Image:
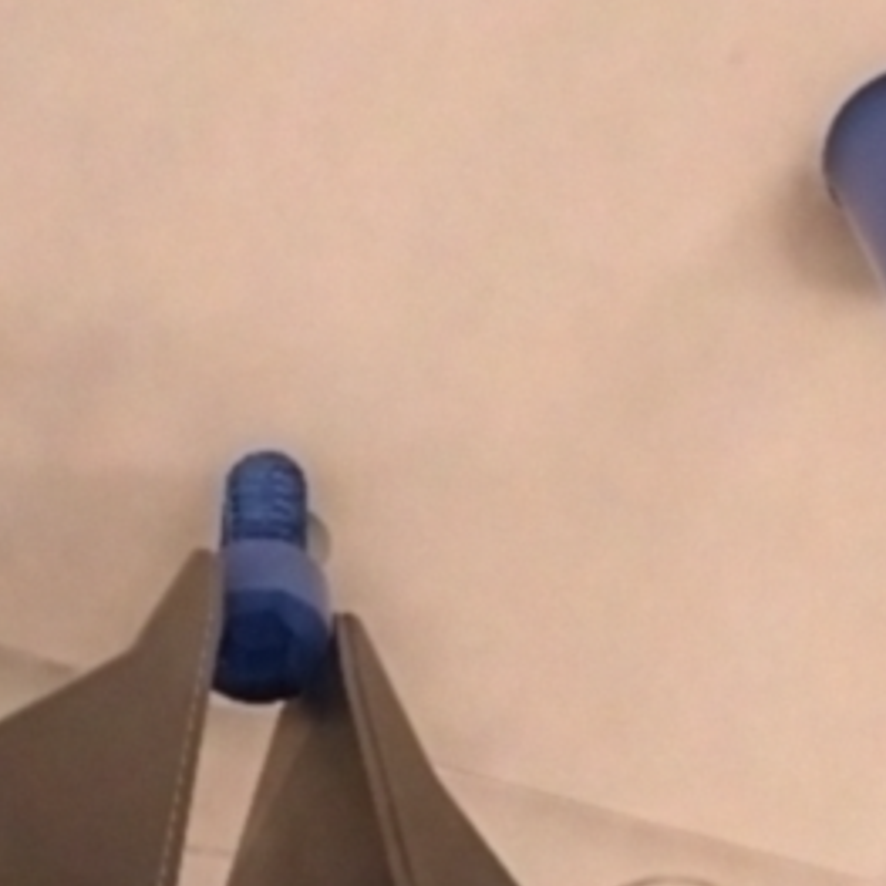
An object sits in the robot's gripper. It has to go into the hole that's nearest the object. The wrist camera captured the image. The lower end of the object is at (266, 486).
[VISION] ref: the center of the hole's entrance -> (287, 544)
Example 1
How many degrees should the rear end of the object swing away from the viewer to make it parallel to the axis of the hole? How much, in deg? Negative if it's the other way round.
+1
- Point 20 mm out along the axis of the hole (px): (275, 658)
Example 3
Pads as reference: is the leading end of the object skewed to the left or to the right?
Left
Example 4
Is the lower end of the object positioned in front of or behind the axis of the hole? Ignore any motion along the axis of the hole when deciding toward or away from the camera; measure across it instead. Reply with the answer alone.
In front
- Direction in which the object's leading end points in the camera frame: [0.03, -0.42, 0.90]
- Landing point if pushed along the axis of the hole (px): (268, 475)
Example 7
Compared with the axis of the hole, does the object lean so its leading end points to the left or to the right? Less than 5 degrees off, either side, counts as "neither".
neither
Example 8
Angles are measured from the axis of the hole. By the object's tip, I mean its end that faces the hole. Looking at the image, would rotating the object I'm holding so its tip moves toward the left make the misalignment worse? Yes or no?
Yes
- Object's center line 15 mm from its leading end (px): (263, 566)
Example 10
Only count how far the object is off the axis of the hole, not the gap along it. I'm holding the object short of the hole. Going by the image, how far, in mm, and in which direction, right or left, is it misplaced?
2.8 mm, left
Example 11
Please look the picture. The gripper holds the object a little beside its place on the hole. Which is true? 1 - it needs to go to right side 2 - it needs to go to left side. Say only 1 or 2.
1
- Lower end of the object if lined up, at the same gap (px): (286, 555)
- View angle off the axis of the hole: 33 degrees
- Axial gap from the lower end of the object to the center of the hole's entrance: 2.1 mm
